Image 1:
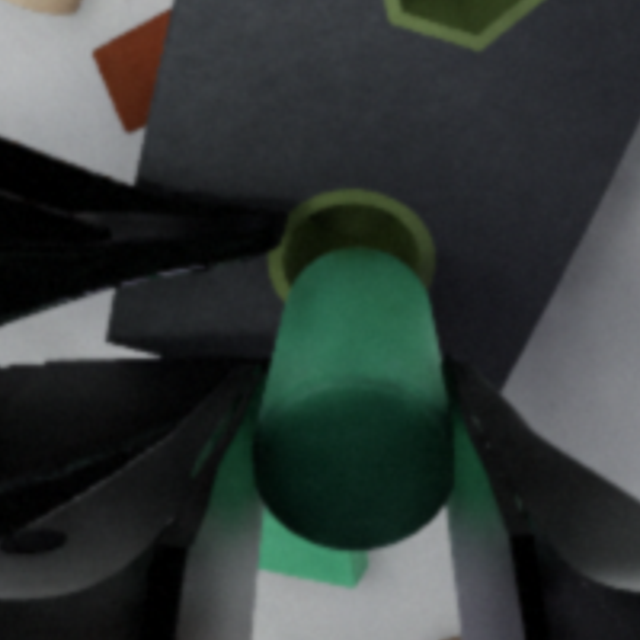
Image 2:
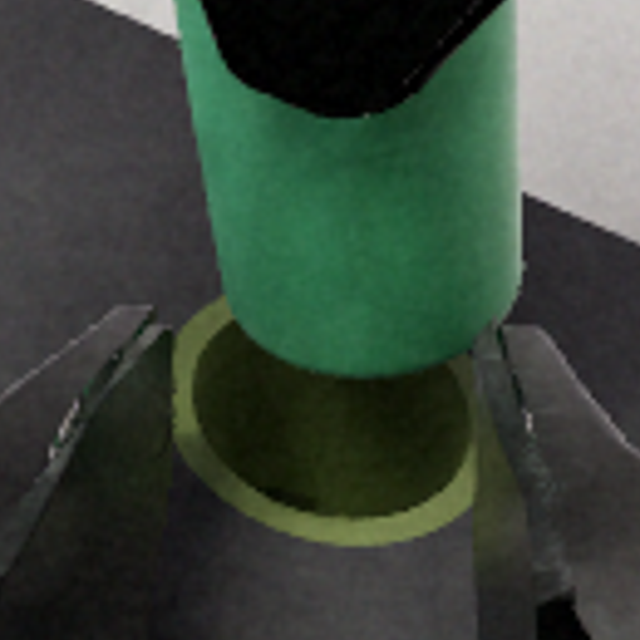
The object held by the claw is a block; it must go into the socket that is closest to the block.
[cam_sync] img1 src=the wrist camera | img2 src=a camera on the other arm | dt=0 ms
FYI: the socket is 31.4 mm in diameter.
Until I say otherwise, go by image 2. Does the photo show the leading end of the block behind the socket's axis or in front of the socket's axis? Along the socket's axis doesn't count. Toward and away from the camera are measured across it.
Behind

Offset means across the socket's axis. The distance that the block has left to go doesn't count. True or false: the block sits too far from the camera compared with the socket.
True

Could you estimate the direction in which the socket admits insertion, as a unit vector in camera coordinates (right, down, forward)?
[-0.23, 0.75, 0.62]

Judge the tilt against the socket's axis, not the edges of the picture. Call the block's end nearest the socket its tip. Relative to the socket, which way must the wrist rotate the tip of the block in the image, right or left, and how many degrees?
Left, 16 degrees

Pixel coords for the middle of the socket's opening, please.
[333, 404]

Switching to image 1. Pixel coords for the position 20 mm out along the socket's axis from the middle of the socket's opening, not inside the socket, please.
[349, 318]

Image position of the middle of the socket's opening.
[351, 264]

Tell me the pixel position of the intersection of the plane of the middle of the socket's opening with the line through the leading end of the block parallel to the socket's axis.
[358, 265]

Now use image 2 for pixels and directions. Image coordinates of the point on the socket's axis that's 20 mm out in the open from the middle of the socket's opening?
[371, 280]

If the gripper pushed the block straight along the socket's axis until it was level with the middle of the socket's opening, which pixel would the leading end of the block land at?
[337, 394]

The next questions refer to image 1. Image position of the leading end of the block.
[357, 316]

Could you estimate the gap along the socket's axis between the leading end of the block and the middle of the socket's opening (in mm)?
19

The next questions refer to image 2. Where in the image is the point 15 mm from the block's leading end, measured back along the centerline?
[362, 166]

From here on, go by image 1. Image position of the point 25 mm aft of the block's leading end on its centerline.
[356, 365]

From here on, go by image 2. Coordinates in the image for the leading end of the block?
[373, 278]
